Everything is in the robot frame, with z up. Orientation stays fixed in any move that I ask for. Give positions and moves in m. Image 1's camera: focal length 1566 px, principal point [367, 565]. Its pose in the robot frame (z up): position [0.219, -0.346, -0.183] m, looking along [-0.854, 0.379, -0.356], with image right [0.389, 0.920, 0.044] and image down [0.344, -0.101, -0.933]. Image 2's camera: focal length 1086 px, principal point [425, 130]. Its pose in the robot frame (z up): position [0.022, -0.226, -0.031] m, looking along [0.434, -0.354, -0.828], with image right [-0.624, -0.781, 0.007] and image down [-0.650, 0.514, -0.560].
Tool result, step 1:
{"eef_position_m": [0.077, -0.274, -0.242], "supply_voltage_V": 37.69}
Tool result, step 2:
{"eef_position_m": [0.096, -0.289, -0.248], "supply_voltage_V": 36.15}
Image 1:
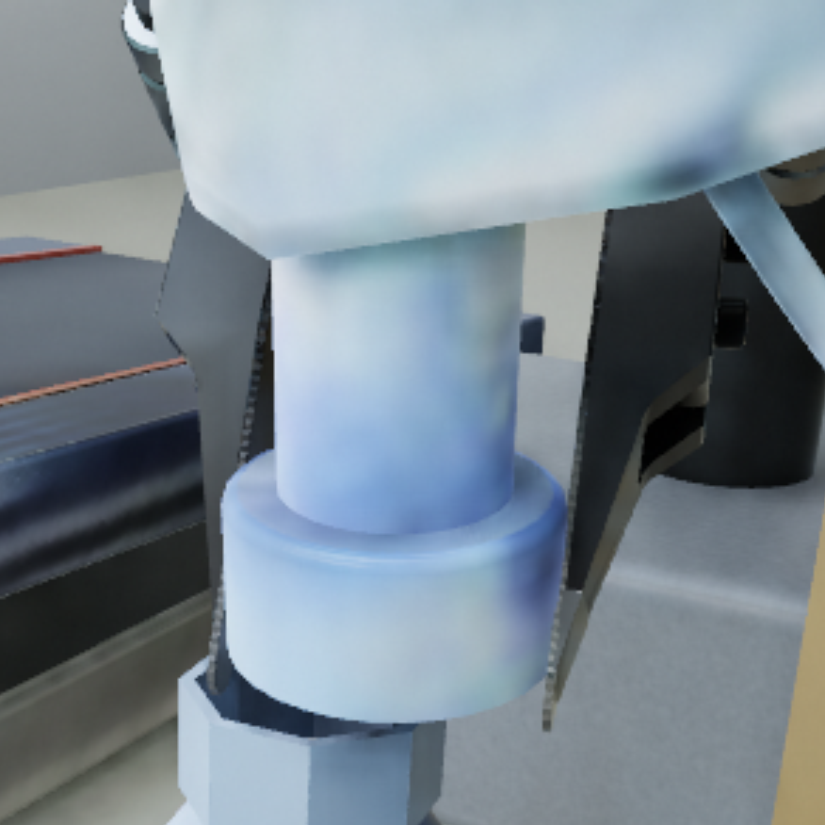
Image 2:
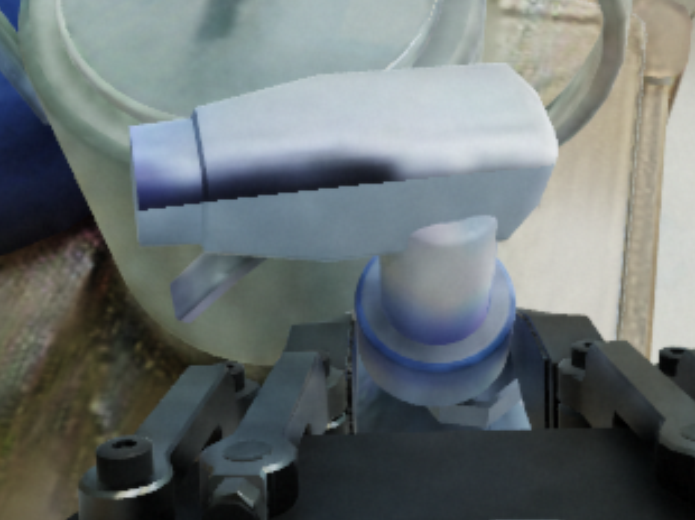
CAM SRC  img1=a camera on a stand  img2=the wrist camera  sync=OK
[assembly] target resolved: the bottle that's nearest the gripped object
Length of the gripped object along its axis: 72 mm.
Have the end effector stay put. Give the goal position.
[0.096, -0.289, -0.248]
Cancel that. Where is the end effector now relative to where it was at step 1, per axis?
[0.019, -0.015, -0.006]
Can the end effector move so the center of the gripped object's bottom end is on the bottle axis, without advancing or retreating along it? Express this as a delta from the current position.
[-0.005, -0.006, 0.000]
